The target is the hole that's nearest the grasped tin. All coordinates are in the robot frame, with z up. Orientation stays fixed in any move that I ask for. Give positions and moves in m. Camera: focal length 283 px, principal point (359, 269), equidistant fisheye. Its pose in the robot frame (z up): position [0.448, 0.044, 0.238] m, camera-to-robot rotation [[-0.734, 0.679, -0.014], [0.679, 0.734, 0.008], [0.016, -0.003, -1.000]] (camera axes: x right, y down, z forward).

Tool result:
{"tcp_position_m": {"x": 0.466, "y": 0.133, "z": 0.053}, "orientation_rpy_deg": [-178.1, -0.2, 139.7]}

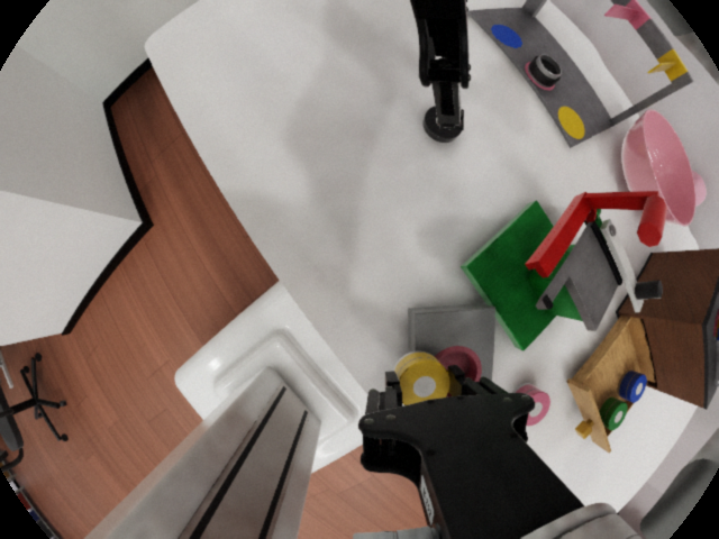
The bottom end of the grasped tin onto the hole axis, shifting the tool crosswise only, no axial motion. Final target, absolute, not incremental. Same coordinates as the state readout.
{"x": 0.446, "y": 0.159, "z": 0.053}
